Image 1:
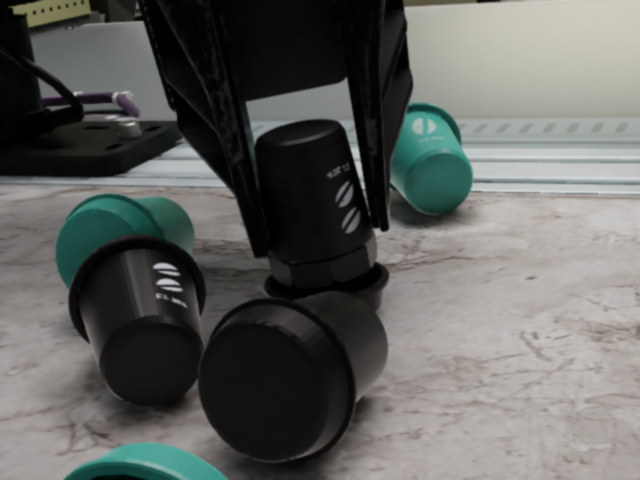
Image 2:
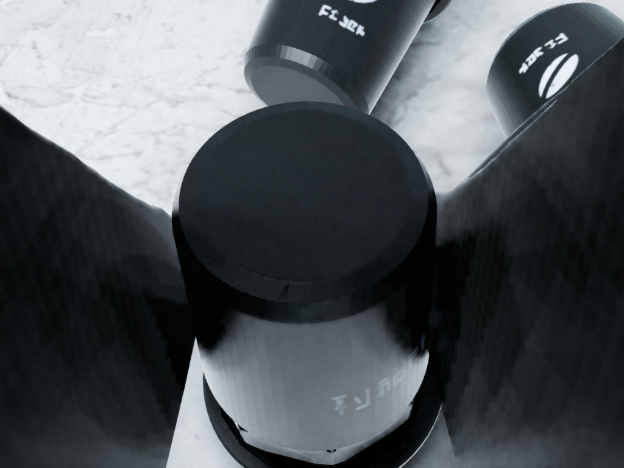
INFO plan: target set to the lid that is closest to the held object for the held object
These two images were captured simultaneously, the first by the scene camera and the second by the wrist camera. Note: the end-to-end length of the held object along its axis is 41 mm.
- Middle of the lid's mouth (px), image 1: (325, 277)
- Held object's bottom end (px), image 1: (326, 266)
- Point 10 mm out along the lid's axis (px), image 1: (322, 244)
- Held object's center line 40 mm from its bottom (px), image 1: (298, 134)
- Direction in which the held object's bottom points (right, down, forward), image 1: [0.19, 0.92, 0.34]
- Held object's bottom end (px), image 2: (316, 358)
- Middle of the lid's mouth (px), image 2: (321, 364)
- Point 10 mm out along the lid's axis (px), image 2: (312, 339)
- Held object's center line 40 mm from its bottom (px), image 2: (303, 194)
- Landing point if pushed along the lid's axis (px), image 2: (318, 365)
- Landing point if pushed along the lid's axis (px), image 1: (327, 277)
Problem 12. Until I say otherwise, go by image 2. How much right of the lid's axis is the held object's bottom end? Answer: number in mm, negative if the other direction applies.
0
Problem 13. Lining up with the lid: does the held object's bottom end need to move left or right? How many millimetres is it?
0 mm
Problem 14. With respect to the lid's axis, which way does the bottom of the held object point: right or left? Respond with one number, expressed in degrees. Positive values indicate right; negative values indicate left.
-6
